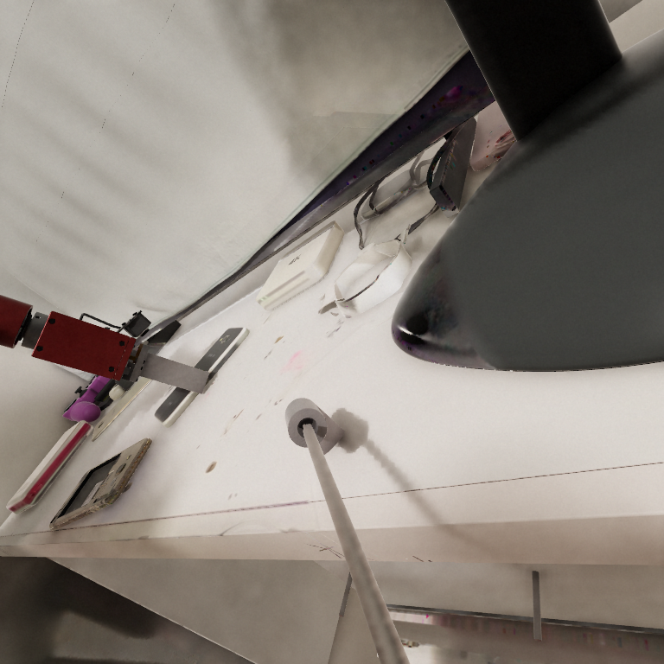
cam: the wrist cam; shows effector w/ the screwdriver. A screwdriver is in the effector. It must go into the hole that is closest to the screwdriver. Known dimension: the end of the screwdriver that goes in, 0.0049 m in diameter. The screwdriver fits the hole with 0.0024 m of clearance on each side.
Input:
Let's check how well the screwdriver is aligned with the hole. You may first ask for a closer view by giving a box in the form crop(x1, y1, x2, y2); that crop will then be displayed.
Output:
crop(260, 370, 360, 470)
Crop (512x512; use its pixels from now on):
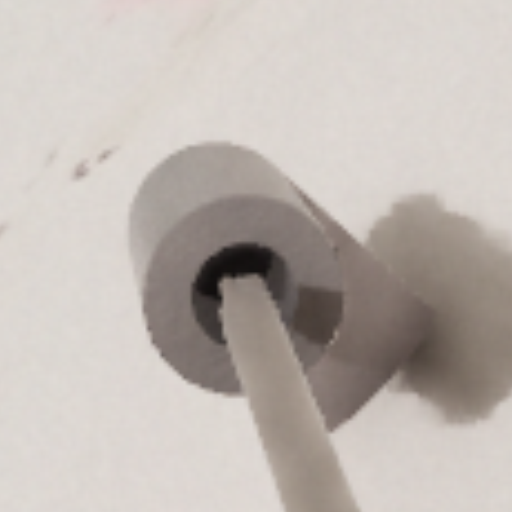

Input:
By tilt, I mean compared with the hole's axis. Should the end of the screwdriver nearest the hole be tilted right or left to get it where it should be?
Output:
right

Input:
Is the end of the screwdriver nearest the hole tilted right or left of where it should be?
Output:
left

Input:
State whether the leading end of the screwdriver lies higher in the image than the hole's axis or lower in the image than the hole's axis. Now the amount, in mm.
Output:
higher, 2.1 mm

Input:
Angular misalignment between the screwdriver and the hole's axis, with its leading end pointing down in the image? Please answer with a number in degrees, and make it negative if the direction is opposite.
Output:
-9

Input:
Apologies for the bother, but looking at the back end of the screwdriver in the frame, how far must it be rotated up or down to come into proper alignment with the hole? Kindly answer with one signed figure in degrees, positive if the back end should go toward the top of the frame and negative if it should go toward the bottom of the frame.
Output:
+9°

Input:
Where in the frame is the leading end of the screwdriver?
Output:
(234, 280)

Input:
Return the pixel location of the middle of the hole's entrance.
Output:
(244, 296)

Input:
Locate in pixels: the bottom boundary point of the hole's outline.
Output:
(244, 349)

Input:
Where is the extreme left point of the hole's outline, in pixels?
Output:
(191, 298)

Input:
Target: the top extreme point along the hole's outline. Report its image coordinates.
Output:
(244, 242)

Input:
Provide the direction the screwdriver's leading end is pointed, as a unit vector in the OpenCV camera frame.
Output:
[-0.19, -0.13, 0.97]

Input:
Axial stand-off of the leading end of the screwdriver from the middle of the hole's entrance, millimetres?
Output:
Hard to tell from nearly end-on: about 0 to 18 mm. A look from the side would help.

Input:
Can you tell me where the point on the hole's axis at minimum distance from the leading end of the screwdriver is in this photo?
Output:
(247, 303)

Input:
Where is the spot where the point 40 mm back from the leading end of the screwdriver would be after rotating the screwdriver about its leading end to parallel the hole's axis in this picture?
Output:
(283, 392)
